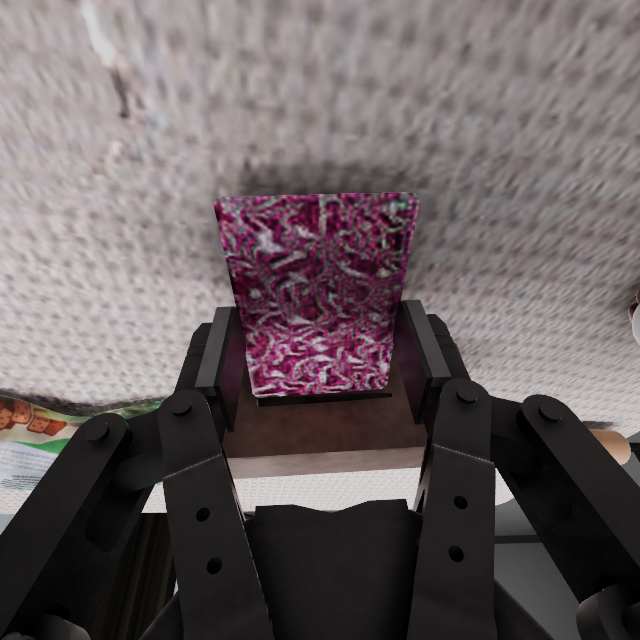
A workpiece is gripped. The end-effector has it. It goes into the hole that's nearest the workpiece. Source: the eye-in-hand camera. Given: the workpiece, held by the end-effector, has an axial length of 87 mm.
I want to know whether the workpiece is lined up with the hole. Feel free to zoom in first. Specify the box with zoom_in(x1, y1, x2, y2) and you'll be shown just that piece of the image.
zoom_in(150, 170, 470, 490)
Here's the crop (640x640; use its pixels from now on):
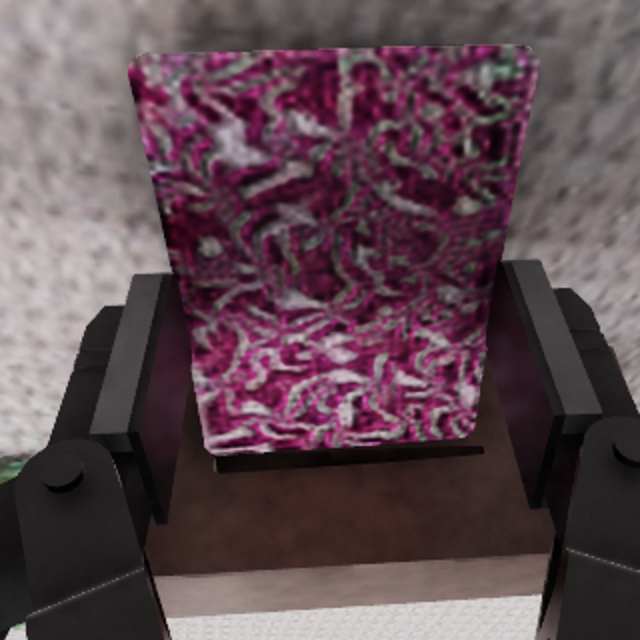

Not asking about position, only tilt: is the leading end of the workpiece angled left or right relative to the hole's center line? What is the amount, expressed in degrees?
right, 2.8°

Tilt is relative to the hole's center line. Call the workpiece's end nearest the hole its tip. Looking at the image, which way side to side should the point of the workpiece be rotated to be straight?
Left

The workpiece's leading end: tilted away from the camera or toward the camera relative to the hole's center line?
toward
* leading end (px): (341, 446)
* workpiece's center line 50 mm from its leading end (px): (337, 262)
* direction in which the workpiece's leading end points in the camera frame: [0.01, 0.75, 0.66]
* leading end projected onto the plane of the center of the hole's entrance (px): (340, 459)
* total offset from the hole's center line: 2 mm
